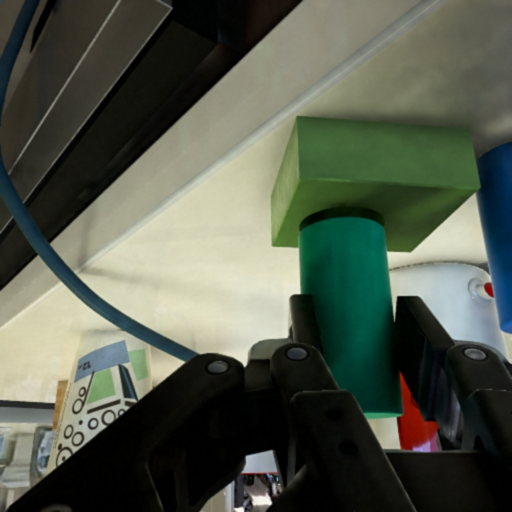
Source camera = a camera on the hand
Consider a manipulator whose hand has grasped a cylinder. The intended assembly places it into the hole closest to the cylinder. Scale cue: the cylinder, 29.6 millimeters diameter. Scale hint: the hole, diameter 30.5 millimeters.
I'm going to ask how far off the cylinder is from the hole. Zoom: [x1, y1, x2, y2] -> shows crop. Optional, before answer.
[180, 150, 470, 440]
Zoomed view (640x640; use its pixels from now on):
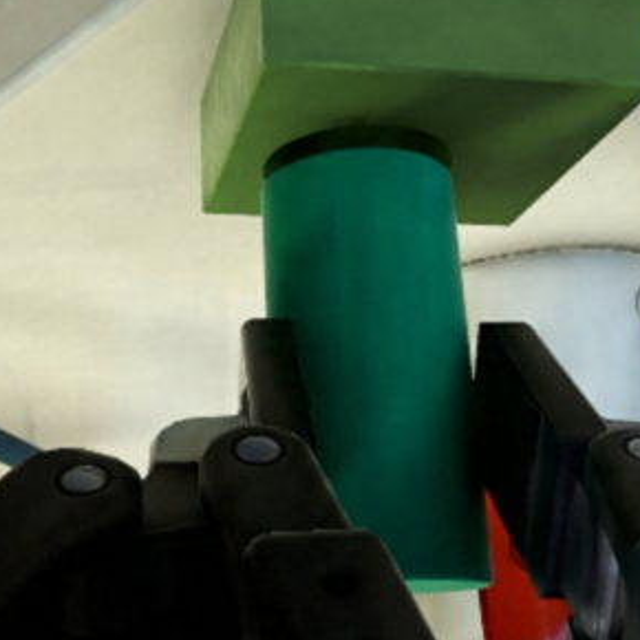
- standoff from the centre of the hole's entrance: 5 mm
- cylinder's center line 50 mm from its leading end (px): (378, 509)
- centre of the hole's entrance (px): (356, 167)
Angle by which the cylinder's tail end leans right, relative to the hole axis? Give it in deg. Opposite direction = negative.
0
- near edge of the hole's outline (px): (353, 125)
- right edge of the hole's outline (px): (452, 159)
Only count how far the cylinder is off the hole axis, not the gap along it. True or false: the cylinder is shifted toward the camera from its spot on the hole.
True
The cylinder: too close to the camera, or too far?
Too close
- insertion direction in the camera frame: [-0.01, -0.93, 0.37]
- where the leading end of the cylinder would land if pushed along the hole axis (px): (352, 154)
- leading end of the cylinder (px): (355, 185)
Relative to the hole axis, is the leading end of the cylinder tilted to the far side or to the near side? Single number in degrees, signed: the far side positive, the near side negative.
-1
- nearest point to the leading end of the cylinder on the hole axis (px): (358, 198)
